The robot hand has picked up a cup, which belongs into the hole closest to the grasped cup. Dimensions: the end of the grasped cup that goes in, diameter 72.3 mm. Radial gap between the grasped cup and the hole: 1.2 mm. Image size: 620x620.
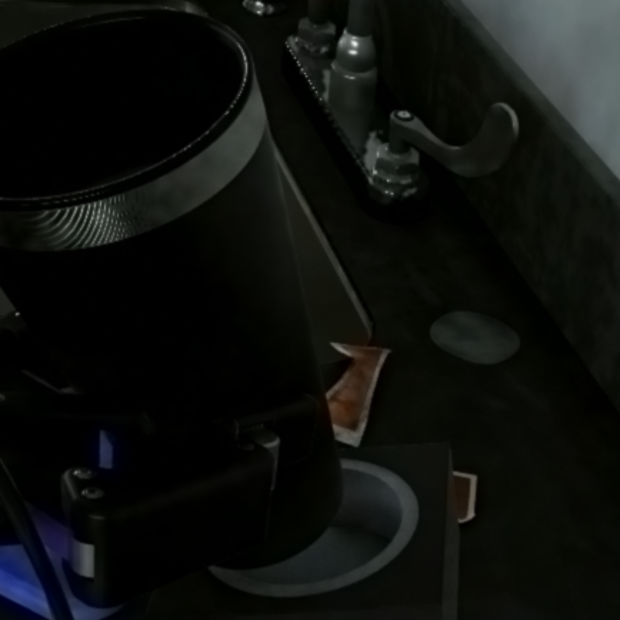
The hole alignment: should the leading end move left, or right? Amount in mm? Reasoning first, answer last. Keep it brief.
Leading end at (258, 500), hole at (309, 521)
Gap along the axis ≈ 11.8 mm
Pushed straight in, it lands at (265, 524)
Its miss has a component of 43.0 px left
Scale that way ≈ 2.53 px/mm
Offset = 43.0 / 2.53 = 17.0 mm
So: Right, 17.0 mm
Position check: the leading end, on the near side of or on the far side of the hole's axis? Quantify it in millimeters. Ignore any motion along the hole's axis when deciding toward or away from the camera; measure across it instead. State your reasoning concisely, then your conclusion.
Leading end at (258, 500), hole at (309, 521)
Gap along the axis ≈ 11.8 mm
Pushed straight in, it lands at (265, 524)
Its miss has a component of 8.4 px to the far side
Scale that way ≈ 1.49 px/mm
Offset = 8.4 / 1.49 = 5.6 mm
So: Far side, 5.6 mm
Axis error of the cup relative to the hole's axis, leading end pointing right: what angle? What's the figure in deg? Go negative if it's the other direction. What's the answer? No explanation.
5
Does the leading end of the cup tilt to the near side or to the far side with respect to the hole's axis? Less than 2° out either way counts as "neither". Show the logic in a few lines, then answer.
If it were straight, the cup would be seen about 55° from end-on
It's seen about 42° from end-on
Its tail end leans 55 - 42 = 13° to the near side, so its leading end points to the far side
So: Far side
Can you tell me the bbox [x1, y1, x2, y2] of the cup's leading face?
[174, 435, 343, 571]
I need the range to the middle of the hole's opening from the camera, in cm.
38.3 cm
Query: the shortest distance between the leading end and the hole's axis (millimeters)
17.9 mm
